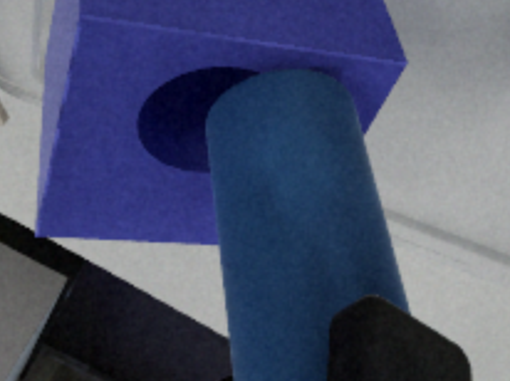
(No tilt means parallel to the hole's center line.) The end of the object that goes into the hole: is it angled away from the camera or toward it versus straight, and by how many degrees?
Toward the camera, 4°

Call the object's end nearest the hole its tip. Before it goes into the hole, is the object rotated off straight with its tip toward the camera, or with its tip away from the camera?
It's rotated with its tip toward the camera.

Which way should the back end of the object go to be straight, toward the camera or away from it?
Toward the camera, by 4°.

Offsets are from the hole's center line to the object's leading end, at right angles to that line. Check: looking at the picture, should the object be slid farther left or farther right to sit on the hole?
Farther left

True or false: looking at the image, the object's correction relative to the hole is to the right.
False

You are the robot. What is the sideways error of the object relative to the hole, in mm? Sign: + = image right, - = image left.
+12.5 mm
